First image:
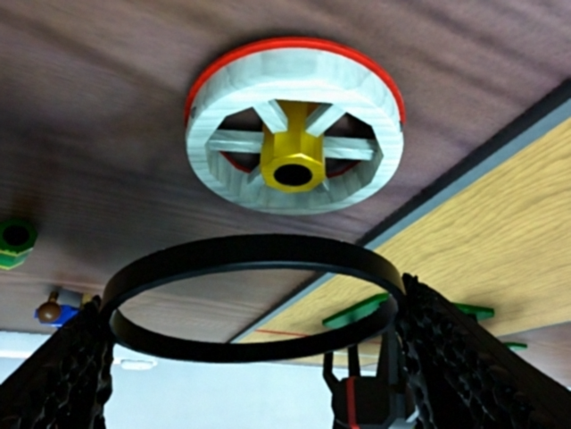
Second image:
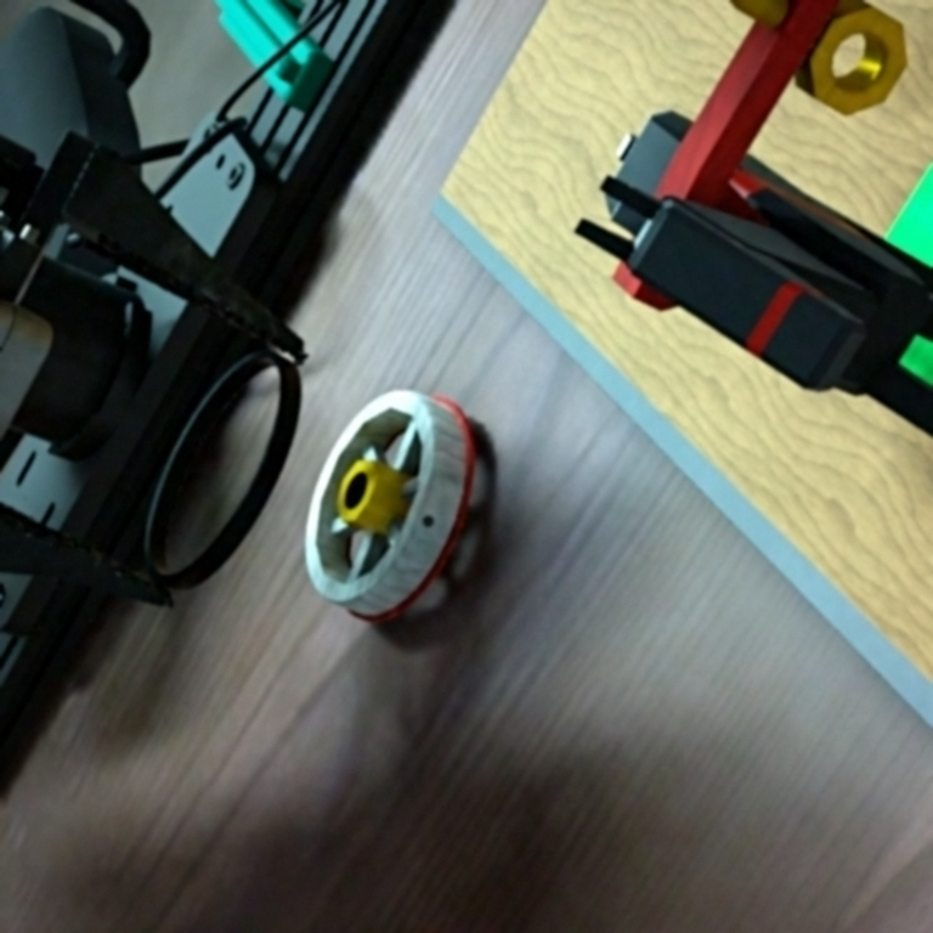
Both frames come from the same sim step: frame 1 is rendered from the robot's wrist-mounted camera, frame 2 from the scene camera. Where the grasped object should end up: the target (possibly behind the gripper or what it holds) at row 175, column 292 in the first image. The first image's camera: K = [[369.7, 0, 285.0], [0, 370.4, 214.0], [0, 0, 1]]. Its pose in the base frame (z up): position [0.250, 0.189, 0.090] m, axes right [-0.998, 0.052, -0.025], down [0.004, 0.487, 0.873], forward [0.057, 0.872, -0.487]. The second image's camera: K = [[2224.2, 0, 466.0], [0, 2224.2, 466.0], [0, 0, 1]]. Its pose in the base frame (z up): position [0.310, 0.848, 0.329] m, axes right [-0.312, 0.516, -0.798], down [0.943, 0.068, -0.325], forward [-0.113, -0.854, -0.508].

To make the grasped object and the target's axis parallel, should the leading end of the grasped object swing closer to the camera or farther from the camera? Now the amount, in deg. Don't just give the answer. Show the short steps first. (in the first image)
If it were straight, the grasped object would be seen about 75° from end-on
It's seen about 70° from end-on
Its back end leans 75 - 70 = 5° closer to the camera, so its leading end points farther from the camera
Answer: 5° closer
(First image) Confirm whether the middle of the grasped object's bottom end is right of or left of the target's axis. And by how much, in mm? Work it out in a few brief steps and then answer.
Leading end at (258, 305), target at (292, 175)
Gap along the axis ≈ 39.8 mm
Pushed straight on, it lands at (265, 177)
Its miss has a component of 26.9 px left
Scale that way ≈ 3.27 px/mm
Offset = 26.9 / 3.27 = 8.2 mm
Answer: 8.2 mm left
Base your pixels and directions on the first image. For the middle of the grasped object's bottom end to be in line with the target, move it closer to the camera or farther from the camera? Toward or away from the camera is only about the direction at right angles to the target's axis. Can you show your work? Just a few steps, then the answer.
The first image: leading end at (258, 305), target at (292, 175)
The second image: leading end at (230, 473), target at (355, 490)
Let g be the gap along the axis, d the offset away from the first image's camera, and s the offset to the right in the first image
s ≈ -8.2 mm
In the first image it looks 33.2 mm out along the axis: 0.82 g + 0.58 d + 0.03 s = 33.2
In the second image it looks 34.3 mm out along the axis: 0.88 g - 0.47 d = 34.3
Solving: g = 39.8 mm, d = 1.5 mm
Answer: closer
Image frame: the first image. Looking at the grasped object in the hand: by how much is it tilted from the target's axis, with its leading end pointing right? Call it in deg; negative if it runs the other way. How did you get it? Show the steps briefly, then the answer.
Leading end at (258, 305)
10 mm back along its center line: (259, 346)
If it were straight, that would be at (255, 347)
The difference has a component of 4.0 px right
At about 4.16 px/mm, that's 4.0 / 4.16 = 1.0 mm
Its back end leans asin(1.0 / 10) = 6° that way, so its leading end points left
Answer: -6
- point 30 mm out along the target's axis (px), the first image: (291, 268)
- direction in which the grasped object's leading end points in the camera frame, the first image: [-0.07, -0.83, 0.56]
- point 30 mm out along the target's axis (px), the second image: (268, 456)
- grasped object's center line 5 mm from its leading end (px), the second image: (215, 466)
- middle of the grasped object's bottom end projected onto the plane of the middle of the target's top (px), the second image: (347, 518)
